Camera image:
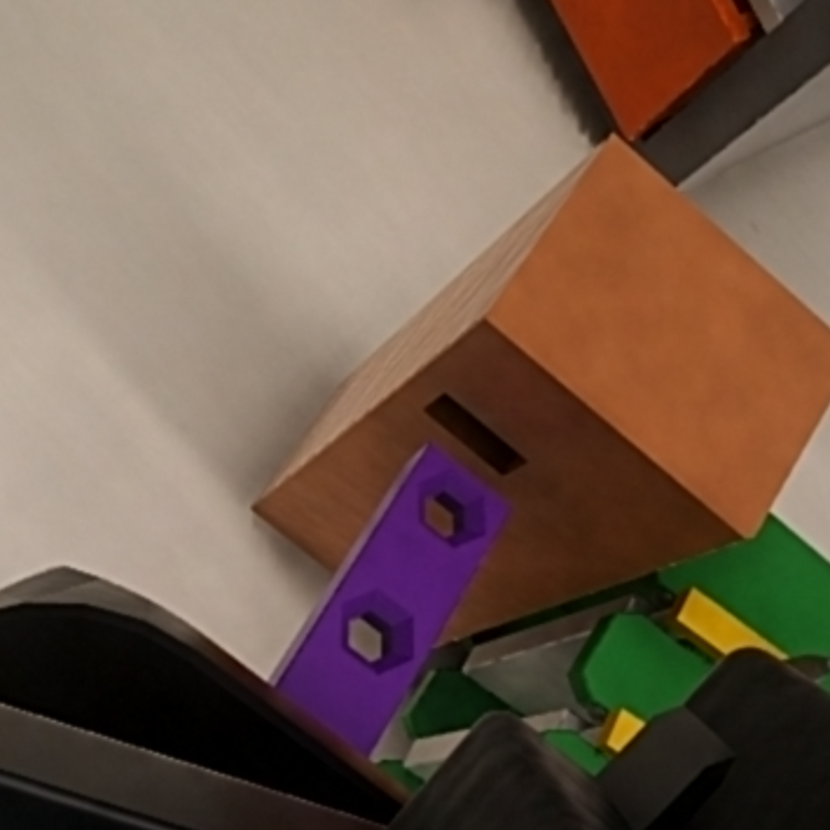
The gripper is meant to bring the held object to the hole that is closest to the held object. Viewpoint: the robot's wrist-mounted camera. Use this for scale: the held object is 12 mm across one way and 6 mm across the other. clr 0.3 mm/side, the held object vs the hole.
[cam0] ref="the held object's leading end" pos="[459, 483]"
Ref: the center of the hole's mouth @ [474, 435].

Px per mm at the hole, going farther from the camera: 4.2
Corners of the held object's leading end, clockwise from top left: [406, 461], [431, 439], [514, 506], [487, 525]
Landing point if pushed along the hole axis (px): [491, 436]
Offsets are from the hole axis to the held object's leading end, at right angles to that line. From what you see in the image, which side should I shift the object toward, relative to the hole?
The left
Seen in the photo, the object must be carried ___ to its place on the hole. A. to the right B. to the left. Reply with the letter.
B
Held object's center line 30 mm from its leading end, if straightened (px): [317, 696]
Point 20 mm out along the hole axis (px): [385, 568]
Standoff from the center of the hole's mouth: 0.0072 m
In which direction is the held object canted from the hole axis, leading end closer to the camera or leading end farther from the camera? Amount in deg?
Farther, 9.7°
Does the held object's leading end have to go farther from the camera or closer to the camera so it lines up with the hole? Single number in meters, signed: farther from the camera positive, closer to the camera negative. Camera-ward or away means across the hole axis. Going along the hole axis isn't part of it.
0.0019
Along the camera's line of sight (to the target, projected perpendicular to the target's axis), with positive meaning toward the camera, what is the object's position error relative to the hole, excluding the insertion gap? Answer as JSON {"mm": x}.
{"mm": 1.9}
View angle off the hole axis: 61.5°
